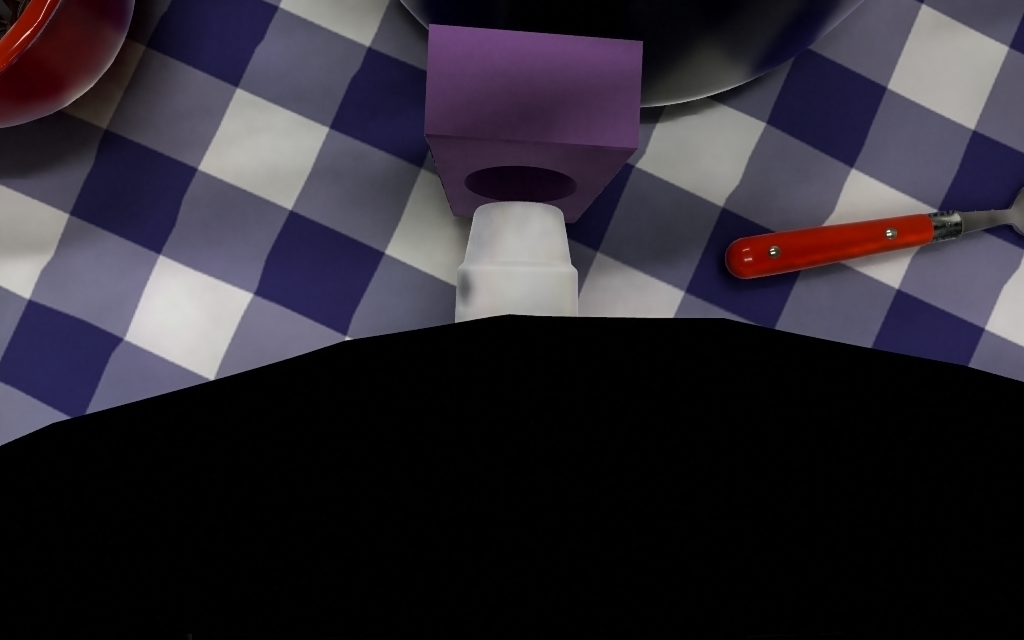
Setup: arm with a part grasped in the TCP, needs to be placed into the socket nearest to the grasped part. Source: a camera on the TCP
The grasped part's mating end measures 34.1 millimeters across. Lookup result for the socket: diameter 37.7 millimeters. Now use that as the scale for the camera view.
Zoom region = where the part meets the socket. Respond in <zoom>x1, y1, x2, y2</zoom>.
<zoom>440, 80, 710, 350</zoom>
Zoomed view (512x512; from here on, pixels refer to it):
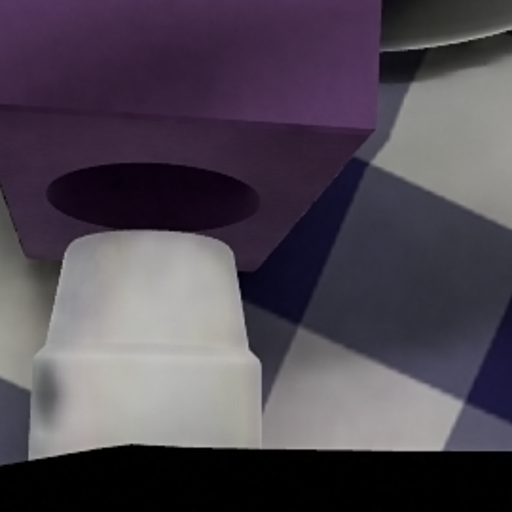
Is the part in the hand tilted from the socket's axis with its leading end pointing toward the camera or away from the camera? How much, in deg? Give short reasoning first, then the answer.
If it were straight, the part would be seen about 75° from end-on
It's seen about 80° from end-on
Its back end leans 80 - 75 = 5° away from the camera, so its leading end points toward the camera
So: toward, 5°
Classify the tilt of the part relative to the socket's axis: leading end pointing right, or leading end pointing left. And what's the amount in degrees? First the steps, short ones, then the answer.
Leading end at [149, 241]
30 mm back along its center line: [145, 415]
If it were straight, that would be at [141, 415]
The difference has a component of 3.8 px right
At about 5.75 px/mm, that's 3.8 / 5.75 = 0.7 mm
Its back end leans asin(0.7 / 30) = 1° that way, so its leading end points left
So: left, 1°
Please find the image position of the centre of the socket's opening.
[153, 202]
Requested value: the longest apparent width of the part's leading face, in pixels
163 px
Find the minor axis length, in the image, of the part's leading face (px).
29 px
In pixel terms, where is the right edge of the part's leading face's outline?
[231, 243]
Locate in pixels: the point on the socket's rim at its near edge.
[155, 162]
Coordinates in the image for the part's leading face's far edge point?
[149, 254]
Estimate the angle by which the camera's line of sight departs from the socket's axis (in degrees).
72°
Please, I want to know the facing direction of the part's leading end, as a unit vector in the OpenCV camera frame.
[0.02, -1.00, -0.09]
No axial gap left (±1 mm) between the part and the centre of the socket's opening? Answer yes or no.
no
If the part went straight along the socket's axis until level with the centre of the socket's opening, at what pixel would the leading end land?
[151, 197]
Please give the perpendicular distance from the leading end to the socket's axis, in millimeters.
2.8 mm
